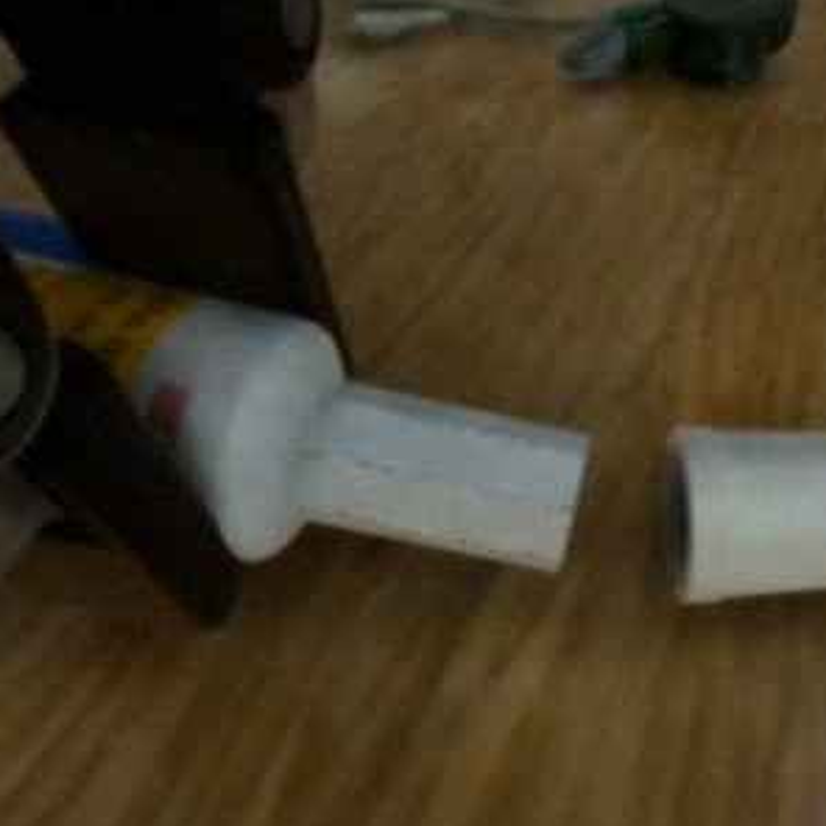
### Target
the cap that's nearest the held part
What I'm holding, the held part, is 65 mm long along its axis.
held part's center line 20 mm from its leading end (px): (387, 463)
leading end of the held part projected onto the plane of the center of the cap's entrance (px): (678, 500)
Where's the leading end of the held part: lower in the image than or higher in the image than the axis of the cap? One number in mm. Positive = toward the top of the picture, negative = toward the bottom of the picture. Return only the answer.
1.6
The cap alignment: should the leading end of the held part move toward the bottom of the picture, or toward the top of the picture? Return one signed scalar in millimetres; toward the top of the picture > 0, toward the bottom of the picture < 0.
-1.6
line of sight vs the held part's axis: 90 degrees
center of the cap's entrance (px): (675, 514)
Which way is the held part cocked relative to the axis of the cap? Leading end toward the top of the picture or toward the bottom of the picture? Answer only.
down
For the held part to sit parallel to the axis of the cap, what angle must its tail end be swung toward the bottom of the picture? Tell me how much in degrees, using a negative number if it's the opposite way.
14
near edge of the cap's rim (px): (688, 515)
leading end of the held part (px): (574, 504)
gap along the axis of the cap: 11.3 mm
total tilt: 14 degrees
